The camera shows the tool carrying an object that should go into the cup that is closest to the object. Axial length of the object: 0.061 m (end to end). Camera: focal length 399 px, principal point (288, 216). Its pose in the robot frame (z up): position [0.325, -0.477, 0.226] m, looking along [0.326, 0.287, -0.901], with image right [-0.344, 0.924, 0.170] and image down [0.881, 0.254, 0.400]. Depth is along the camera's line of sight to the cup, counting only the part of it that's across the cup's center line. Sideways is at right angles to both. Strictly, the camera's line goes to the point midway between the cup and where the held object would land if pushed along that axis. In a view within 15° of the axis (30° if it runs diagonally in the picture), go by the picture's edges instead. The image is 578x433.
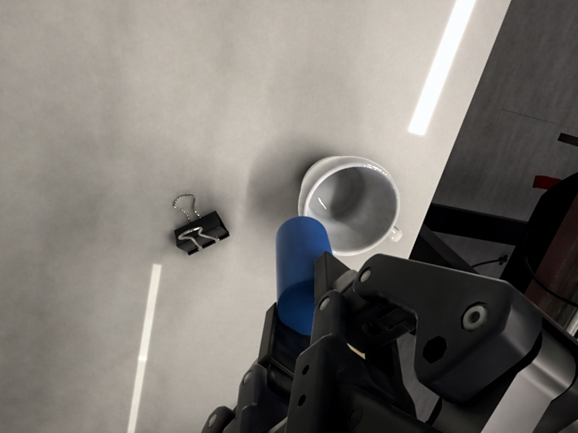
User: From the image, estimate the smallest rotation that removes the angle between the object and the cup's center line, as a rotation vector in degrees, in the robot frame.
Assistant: [-6, -4, 0]

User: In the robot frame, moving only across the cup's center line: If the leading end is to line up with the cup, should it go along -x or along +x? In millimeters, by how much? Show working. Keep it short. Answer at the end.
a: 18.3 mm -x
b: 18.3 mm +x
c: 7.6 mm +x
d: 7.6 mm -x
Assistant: Move right ≈ 33.2 mm, along [-0.78, 0.63, 0.00]
Move to the far side ≈ 12.0 mm, along [0.63, 0.78, 0.00]
x: 33.2 × -0.78 + 12.0 × 0.63 = -18.3 mm
Answer: a

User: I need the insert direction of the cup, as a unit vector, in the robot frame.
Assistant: [0.00, 0.00, -1.00]

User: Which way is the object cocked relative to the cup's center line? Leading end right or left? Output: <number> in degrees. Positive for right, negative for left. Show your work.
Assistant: Leading end at (301, 239)
50 mm back along its center line: (309, 293)
If it were straight, that would be at (323, 290)
The difference has a component of 13.7 px left
At about 2.24 px/mm, that's 13.7 / 2.24 = 6.1 mm
Its tail end leans asin(6.1 / 50) = 7° that way, so its leading end points right
Answer: 7

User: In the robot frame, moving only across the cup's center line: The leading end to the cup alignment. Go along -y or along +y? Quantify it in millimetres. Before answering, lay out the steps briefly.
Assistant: Move right ≈ 33.2 mm, along [-0.78, 0.63, 0.00]
Move to the far side ≈ 12.0 mm, along [0.63, 0.78, 0.00]
y: 33.2 × 0.63 + 12.0 × 0.78 = 30.3 mm
Answer: 30.3 mm +y

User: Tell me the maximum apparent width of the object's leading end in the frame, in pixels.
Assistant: 52

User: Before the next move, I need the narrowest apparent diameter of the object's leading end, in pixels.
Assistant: 46

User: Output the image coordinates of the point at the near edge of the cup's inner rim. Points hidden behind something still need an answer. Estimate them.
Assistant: (330, 174)

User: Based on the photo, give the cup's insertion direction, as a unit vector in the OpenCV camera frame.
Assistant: [-0.17, -0.40, 0.90]

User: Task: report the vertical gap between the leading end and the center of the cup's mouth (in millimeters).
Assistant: 18.2

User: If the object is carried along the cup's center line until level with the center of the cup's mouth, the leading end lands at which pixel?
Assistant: (295, 225)
